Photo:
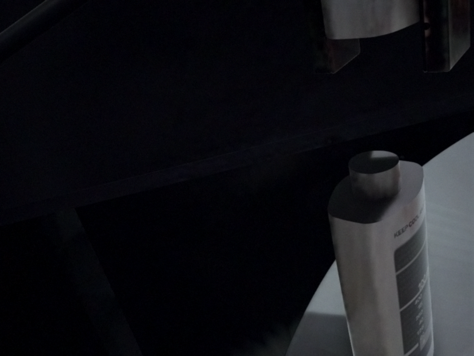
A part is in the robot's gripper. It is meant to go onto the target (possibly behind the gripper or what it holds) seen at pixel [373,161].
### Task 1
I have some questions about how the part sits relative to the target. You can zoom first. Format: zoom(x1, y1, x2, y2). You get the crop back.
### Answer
zoom(194, 0, 474, 280)
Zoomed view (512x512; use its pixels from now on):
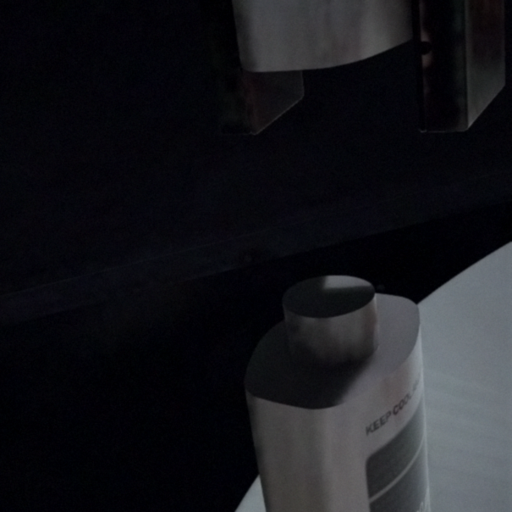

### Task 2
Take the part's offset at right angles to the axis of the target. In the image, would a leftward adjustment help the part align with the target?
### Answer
Yes

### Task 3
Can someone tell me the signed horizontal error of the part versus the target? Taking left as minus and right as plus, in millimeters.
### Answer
+8.6 mm

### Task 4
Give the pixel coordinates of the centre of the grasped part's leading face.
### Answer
(352, 28)

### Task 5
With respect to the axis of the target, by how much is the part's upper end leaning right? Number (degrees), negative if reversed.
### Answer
0

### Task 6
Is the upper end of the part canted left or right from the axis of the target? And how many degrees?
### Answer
0°

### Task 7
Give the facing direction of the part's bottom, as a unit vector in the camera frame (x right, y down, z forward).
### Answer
[0.24, 0.86, 0.46]

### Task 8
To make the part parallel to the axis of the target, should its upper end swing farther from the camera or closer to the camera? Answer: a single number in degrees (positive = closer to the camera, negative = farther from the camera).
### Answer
0

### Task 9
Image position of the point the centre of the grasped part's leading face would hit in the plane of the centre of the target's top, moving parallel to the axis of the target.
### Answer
(374, 296)

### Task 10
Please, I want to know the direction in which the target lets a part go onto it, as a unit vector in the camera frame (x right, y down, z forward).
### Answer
[0.23, 0.86, 0.46]

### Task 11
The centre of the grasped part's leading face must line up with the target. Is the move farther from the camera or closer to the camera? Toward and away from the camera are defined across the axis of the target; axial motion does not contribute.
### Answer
farther

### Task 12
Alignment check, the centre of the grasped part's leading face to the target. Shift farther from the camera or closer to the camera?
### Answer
farther

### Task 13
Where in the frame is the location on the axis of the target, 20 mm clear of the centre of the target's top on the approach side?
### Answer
(317, 202)

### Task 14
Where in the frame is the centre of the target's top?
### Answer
(328, 294)
